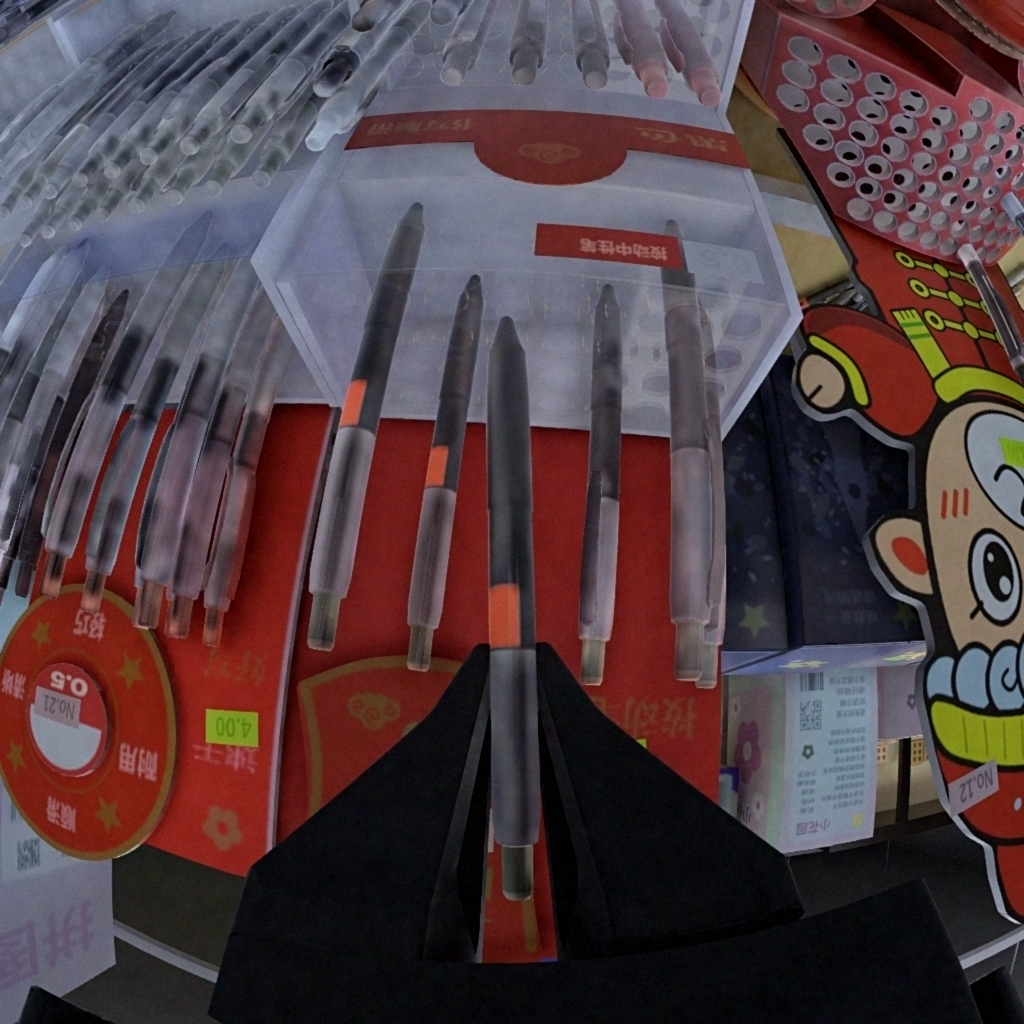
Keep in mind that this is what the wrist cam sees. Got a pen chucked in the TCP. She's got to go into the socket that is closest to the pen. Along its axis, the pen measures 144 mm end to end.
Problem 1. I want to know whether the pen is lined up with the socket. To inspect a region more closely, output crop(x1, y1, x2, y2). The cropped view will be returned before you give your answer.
crop(410, 260, 590, 440)
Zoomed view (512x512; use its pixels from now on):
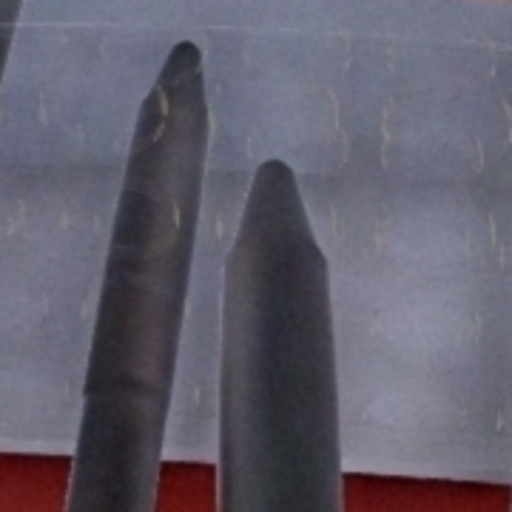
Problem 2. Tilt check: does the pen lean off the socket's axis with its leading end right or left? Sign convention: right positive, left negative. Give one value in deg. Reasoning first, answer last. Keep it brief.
Leading end at (273, 166)
30 mm back along its center line: (278, 417)
If it were straight, that would be at (244, 415)
The difference has a component of 34.2 px right
At about 11.33 px/mm, that's 34.2 / 11.33 = 3.0 mm
Its tail end leans asin(3.0 / 30) = 6° that way, so its leading end points left
=> -6
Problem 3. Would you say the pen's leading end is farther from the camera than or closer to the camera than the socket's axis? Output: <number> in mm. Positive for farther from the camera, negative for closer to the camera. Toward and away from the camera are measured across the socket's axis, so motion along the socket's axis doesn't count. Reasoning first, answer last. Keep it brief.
Leading end at (273, 166), socket at (273, 120)
Gap along the axis ≈ 4.0 mm
Pushed straight in, it lands at (276, 137)
Its miss has a component of 16.3 px farther from the camera
Scale that way ≈ 6.8 px/mm
Offset = 16.3 / 6.8 = 2.4 mm
=> 2.4
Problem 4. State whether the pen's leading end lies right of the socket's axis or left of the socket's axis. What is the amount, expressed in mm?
0.6 mm right
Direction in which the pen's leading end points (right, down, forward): [-0.02, -0.93, 0.37]
